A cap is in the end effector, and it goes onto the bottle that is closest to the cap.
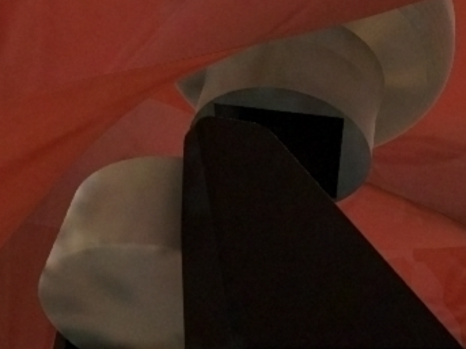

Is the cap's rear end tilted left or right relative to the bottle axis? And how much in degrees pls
right, 1°
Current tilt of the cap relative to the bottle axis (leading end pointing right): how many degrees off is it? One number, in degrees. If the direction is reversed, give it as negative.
-1
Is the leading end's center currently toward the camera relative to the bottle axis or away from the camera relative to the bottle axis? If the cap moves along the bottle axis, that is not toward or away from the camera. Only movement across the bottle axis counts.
toward
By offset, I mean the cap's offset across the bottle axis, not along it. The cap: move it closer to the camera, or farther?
Farther
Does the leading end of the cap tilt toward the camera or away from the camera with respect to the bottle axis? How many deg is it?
away, 1°
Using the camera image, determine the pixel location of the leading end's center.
(198, 245)
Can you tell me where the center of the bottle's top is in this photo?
(277, 153)
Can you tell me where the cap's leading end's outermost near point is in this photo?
(214, 162)
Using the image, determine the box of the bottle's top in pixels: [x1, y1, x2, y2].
[189, 87, 371, 209]
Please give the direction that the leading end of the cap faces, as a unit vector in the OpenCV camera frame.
[0.23, -0.72, 0.66]
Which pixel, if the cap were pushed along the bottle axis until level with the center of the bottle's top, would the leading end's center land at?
(230, 130)
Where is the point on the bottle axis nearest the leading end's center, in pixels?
(251, 270)
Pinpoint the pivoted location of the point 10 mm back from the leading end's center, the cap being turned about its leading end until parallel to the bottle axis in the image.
(182, 304)
